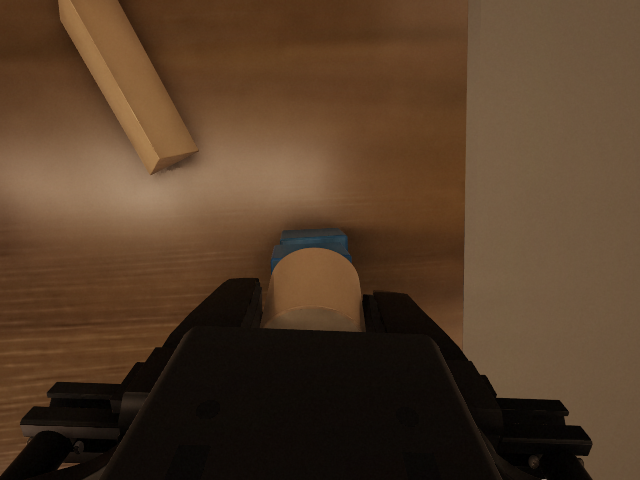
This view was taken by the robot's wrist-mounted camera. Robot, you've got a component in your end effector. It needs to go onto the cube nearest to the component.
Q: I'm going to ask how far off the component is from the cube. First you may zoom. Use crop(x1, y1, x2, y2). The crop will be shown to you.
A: crop(210, 160, 420, 370)
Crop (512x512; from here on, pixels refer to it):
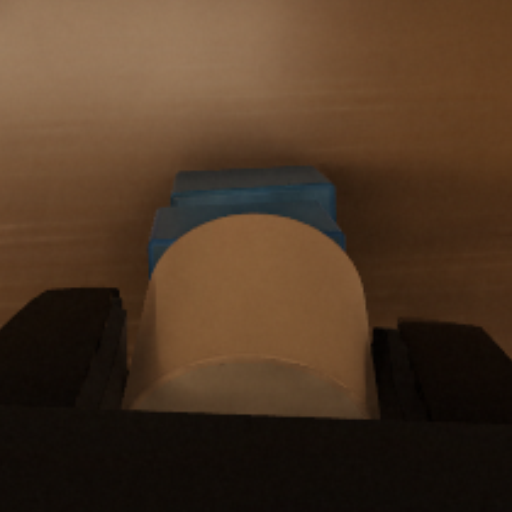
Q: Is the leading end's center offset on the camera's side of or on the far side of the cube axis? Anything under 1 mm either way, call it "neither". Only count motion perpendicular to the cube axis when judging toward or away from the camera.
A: camera's side
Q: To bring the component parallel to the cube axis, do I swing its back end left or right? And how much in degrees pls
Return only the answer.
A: right, 8.7 degrees
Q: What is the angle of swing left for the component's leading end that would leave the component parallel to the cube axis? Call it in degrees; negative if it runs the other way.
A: +8.7
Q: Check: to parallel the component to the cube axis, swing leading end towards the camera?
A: no
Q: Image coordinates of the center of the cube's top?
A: (249, 329)
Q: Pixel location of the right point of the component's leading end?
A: (363, 291)
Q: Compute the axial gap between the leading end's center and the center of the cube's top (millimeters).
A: 8.6 mm
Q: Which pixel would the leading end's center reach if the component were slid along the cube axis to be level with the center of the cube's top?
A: (251, 289)
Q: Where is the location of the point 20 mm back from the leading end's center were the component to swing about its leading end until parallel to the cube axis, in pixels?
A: (267, 355)
